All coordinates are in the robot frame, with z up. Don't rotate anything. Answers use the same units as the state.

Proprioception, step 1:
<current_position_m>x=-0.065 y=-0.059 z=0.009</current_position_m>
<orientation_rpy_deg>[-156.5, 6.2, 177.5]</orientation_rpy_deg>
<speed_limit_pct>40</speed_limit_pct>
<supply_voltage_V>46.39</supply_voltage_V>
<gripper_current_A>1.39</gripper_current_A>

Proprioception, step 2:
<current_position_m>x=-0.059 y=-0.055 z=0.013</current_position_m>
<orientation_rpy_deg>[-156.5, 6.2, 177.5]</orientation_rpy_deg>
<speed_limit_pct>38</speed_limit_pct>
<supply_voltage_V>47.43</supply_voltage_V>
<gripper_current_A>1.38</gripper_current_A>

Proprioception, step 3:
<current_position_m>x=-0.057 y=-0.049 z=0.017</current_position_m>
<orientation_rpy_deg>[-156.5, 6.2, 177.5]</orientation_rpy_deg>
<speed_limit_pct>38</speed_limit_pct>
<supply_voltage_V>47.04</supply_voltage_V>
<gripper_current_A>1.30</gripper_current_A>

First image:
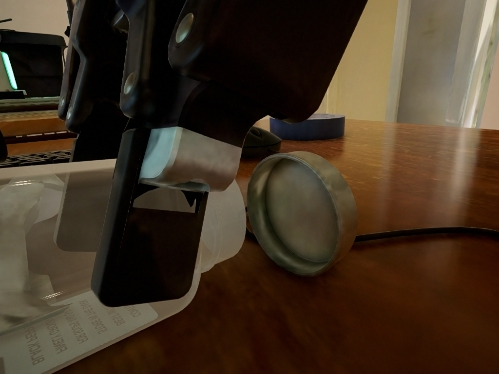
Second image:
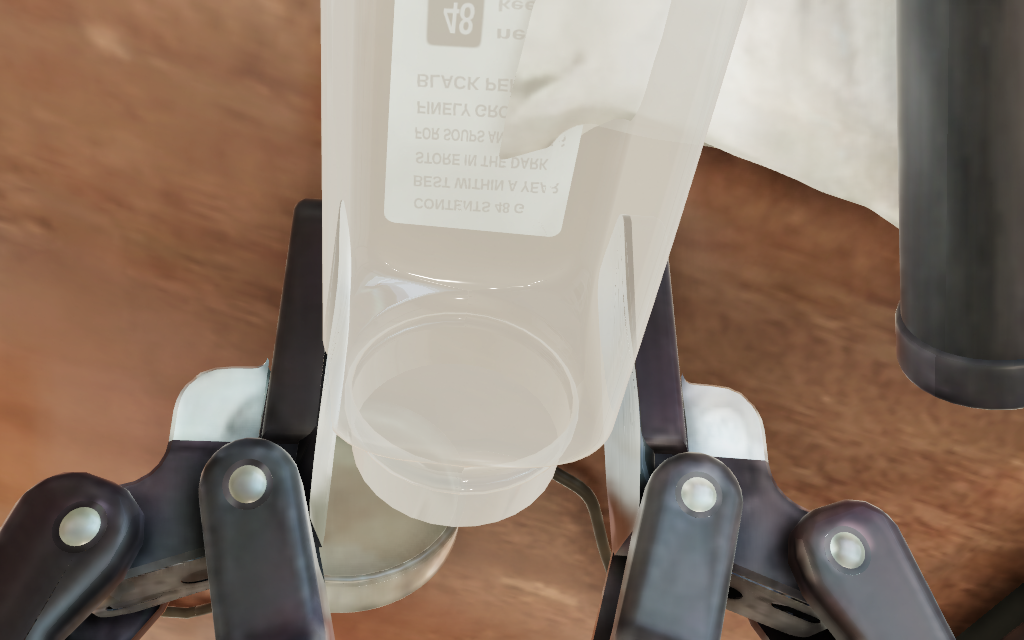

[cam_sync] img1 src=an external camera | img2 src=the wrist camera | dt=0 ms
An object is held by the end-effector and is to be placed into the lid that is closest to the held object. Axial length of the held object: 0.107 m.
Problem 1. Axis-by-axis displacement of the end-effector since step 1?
x=0.008 y=0.010 z=0.008
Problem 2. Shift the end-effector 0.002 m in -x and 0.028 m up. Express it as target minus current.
x=-0.002 y=0.000 z=0.028
